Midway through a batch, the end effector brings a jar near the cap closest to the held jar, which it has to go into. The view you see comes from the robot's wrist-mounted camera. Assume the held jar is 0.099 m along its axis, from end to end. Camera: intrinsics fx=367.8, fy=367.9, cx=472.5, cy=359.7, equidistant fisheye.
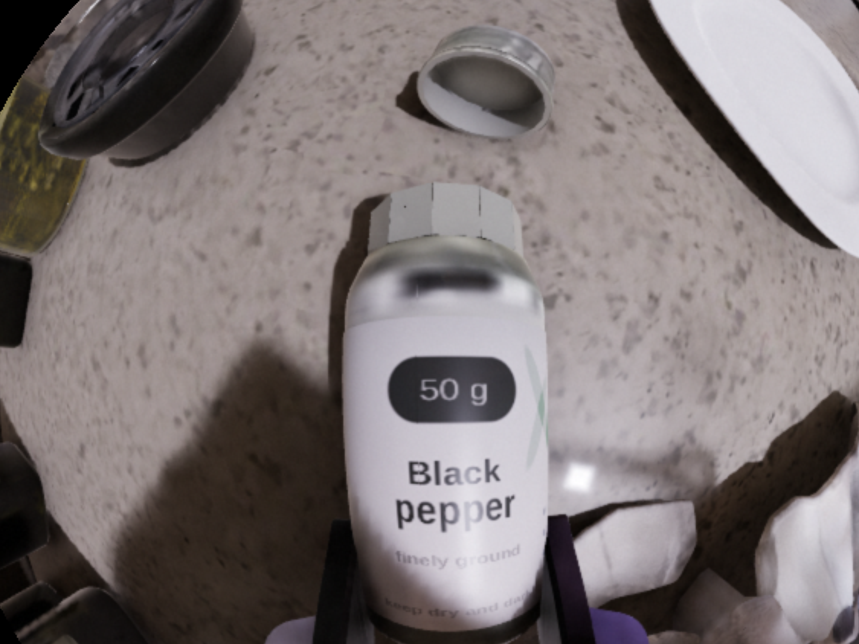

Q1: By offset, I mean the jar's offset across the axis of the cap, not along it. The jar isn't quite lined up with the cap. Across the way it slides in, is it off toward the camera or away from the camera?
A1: toward

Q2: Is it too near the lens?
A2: Yes

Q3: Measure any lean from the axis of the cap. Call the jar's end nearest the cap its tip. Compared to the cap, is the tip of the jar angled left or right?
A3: Left.

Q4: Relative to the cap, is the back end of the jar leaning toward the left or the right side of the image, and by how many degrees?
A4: Toward the right side, 14 degrees

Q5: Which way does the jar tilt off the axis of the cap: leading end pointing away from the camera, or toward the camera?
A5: away

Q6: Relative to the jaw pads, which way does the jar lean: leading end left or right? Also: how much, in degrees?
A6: 0 degrees

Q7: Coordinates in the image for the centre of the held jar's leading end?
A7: (445, 223)

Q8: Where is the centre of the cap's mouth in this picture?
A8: (483, 99)

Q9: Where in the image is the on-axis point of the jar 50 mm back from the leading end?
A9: (447, 433)

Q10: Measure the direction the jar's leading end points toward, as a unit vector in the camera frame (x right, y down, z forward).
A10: [-0.02, -0.99, 0.13]

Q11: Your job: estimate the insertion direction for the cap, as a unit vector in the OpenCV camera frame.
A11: [0.23, -0.97, 0.05]

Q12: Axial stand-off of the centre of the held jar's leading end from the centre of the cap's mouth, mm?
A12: 47 mm

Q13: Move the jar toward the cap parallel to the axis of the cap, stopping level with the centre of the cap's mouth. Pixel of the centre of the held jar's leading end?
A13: (486, 90)

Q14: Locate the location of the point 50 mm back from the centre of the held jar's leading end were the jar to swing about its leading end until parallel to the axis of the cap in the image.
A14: (394, 424)
